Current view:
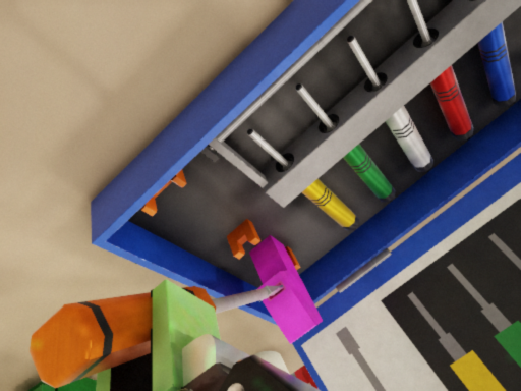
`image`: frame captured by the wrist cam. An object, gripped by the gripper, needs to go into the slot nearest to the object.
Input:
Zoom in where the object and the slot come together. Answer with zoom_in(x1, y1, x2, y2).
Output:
zoom_in(230, 230, 340, 340)
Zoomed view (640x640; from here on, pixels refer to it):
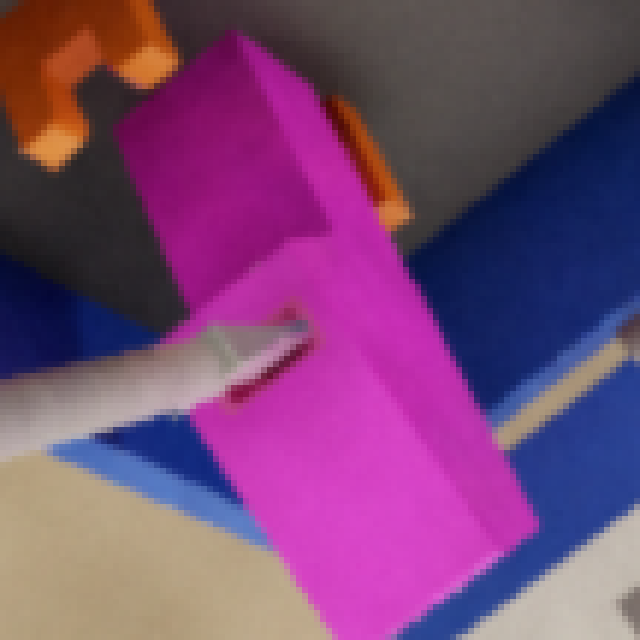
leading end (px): (278, 349)
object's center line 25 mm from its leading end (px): (195, 370)
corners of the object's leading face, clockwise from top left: (240, 366), (304, 316), (315, 332), (251, 381)
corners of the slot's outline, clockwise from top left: (209, 368), (290, 306), (316, 343), (235, 406)
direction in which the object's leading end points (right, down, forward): [0.36, 0.14, 0.92]
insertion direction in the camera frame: [0.37, 0.13, 0.92]
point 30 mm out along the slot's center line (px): (157, 385)
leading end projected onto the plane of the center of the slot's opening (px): (285, 347)
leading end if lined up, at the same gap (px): (255, 358)

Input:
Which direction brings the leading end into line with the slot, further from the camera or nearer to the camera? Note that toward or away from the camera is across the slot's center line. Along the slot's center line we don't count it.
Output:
further

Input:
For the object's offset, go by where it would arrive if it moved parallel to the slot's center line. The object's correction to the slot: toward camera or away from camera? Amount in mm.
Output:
Away from camera, 3 mm.

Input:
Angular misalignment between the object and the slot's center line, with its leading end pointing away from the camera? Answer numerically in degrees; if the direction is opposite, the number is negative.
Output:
1

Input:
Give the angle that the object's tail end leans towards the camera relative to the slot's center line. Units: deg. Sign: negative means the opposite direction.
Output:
1
